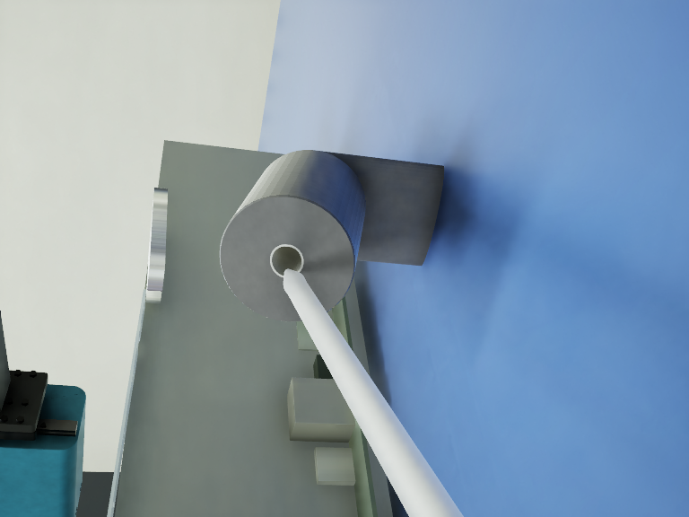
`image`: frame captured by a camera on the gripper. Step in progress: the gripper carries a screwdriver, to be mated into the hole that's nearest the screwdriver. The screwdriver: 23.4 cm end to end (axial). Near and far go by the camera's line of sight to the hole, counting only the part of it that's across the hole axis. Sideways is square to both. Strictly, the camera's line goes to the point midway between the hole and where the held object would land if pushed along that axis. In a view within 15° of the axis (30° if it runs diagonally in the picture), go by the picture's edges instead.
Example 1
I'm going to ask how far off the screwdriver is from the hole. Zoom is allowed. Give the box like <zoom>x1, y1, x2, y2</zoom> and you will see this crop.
<zoom>200, 210, 320, 330</zoom>
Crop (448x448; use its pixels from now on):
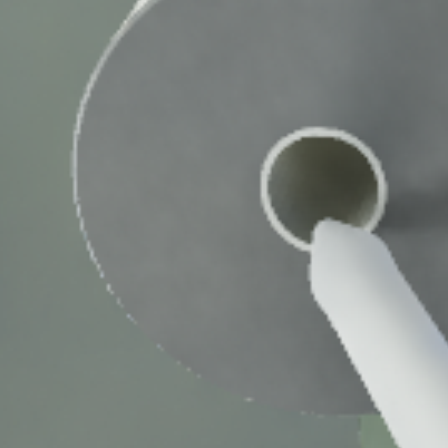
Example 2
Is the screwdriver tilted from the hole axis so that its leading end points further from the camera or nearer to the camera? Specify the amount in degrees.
Further, 14°
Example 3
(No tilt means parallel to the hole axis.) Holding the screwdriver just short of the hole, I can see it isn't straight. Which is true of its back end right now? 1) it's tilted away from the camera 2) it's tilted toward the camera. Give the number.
2
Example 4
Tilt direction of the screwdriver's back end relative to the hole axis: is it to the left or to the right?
Right
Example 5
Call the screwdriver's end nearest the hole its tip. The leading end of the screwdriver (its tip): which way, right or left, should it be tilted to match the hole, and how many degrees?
Right, 13°
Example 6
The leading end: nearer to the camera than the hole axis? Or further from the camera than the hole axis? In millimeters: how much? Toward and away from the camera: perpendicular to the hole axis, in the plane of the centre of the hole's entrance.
Further, 1.7 mm
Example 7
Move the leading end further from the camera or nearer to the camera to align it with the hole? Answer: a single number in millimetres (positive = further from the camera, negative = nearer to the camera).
-1.7
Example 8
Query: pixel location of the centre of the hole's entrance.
(322,191)
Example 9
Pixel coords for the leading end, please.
(327,233)
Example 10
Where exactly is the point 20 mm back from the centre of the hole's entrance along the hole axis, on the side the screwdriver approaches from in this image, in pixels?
(273,312)
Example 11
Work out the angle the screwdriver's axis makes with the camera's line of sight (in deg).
18°
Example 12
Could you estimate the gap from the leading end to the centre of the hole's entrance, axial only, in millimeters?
2.4 mm
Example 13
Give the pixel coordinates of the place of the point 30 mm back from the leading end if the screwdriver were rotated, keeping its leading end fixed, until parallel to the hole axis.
(249,432)
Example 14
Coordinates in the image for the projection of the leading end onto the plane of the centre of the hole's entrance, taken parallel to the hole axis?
(332,219)
